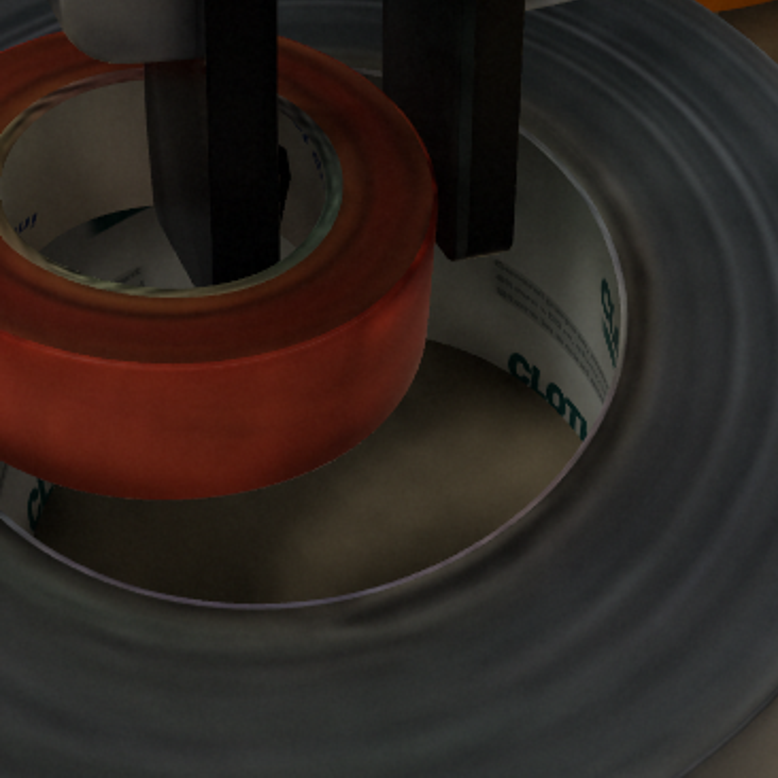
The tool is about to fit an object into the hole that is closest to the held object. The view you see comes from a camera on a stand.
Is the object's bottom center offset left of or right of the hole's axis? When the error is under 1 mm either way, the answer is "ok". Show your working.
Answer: Bottom at (171, 308), hole at (283, 306)
Gap along the axis ≈ 5.7 mm
Pushed straight in, it lands at (179, 342)
Its miss has a component of 109.3 px left
Scale that way ≈ 9.4 px/mm
Offset = 109.3 / 9.4 = 11.6 mm
So: left
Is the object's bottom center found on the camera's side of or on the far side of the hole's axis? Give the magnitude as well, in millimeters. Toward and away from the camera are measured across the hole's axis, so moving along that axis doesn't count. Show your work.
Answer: Bottom at (171, 308), hole at (283, 306)
Gap along the axis ≈ 5.7 mm
Pushed straight in, it lands at (179, 342)
Its miss has a component of 15.7 px towards the camera
Scale that way ≈ 6.96 px/mm
Offset = 15.7 / 6.96 = 2.3 mm
So: 2.3 mm to the camera's side
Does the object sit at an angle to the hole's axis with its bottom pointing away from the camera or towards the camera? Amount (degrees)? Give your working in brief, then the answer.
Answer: Bottom at (171, 308)
10 mm back along its center line: (171, 238)
If it were straight, that would be at (157, 244)
The difference has a component of 4.4 px away from the camera
At about 7.13 px/mm, that's 4.4 / 7.13 = 0.6 mm
Its tail end leans asin(0.6 / 10) = 3° that way, so its bottom points towards the camera
So: 3° towards
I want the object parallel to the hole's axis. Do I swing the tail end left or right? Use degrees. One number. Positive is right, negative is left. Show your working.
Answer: Bottom at (171, 308)
10 mm back along its center line: (171, 238)
If it were straight, that would be at (157, 244)
The difference has a component of 15.0 px right
At about 10.07 px/mm, that's 15.0 / 10.07 = 1.5 mm
Its tail end leans asin(1.5 / 10) = 9° that way, so its bottom points left
So: -9
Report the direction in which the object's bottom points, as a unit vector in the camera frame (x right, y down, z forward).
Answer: [-0.17, 0.72, 0.67]
